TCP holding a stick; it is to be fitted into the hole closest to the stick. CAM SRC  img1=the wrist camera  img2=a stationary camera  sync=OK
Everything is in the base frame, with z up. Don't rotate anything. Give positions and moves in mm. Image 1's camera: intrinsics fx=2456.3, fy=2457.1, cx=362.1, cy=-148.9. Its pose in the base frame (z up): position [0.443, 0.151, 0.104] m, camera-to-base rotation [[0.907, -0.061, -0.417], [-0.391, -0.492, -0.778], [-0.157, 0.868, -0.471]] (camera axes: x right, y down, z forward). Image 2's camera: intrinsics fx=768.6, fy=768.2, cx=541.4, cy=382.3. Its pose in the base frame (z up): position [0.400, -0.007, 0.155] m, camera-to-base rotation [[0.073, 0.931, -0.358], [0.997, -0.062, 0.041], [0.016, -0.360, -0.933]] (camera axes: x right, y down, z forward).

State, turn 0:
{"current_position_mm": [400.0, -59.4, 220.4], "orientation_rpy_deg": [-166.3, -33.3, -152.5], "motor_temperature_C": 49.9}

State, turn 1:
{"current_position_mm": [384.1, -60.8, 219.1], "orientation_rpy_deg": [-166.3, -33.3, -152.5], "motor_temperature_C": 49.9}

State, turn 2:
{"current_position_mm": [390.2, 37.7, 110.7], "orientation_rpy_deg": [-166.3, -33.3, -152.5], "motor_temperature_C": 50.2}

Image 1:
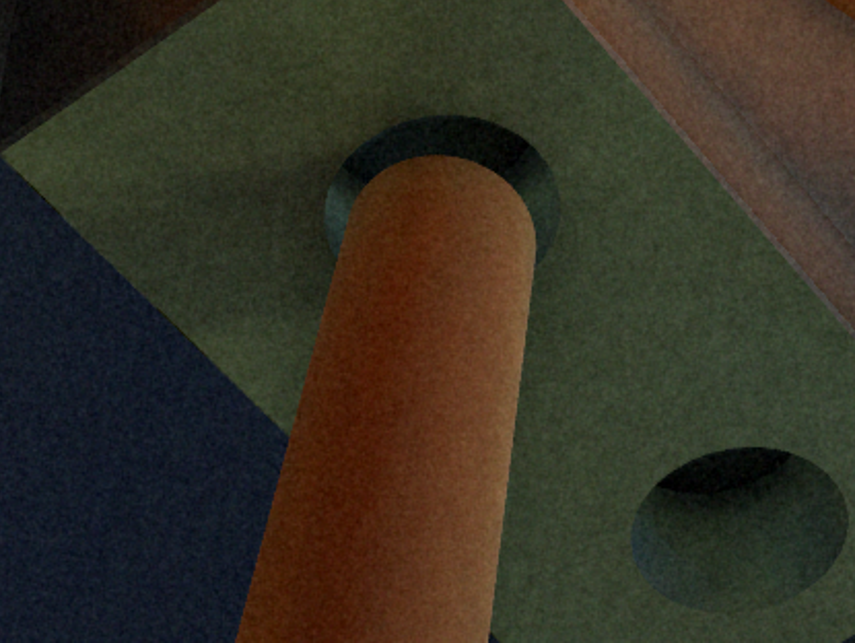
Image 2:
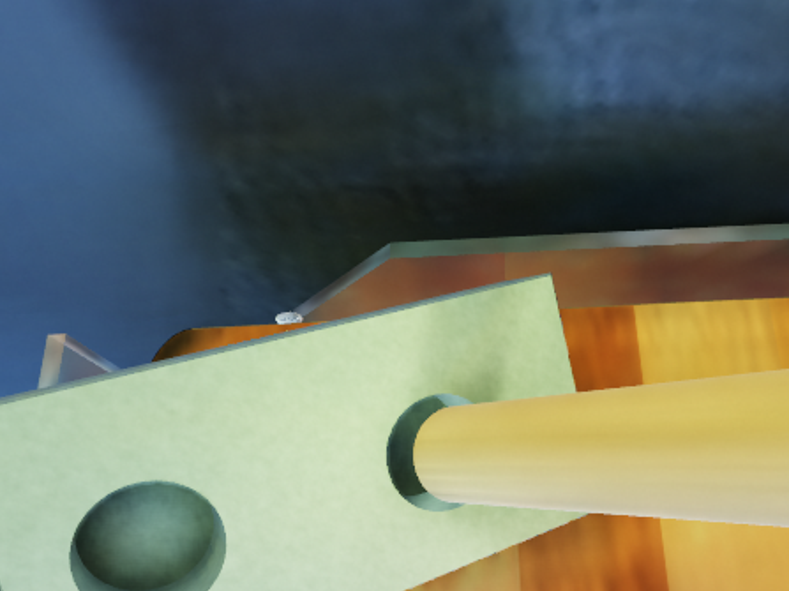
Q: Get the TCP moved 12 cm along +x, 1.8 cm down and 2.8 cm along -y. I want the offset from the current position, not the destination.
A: [120.0, -28.0, -18.0]

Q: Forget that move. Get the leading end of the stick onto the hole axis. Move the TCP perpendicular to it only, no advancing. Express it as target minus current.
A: [0.2, -0.4, 0.1]

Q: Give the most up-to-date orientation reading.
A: [-166.3, -33.3, -152.5]
